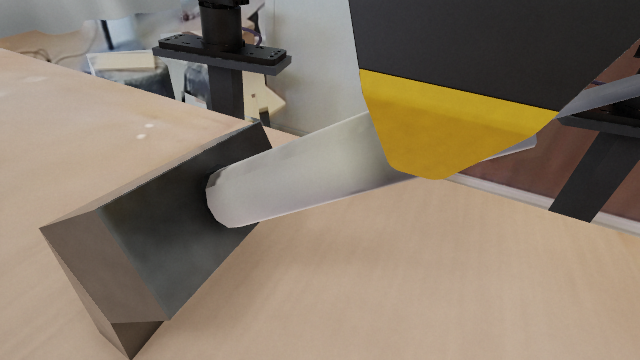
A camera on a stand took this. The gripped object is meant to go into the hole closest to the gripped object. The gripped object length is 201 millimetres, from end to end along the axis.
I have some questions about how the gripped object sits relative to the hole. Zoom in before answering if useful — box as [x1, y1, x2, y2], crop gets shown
[110, 40, 370, 300]
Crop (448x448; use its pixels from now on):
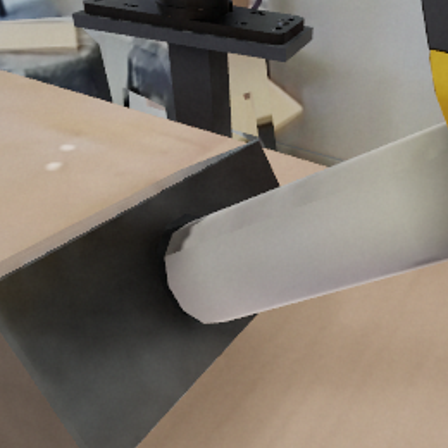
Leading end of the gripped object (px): (206, 272)
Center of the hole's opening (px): (201, 267)
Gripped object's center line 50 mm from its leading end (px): (372, 217)
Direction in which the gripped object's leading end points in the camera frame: [-0.85, 0.26, 0.46]
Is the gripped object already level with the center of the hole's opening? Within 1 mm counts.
Yes
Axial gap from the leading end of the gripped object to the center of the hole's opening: 1 mm
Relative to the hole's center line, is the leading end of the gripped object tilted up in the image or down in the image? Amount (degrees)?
Down, 2°
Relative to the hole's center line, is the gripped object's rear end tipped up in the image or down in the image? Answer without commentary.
Up
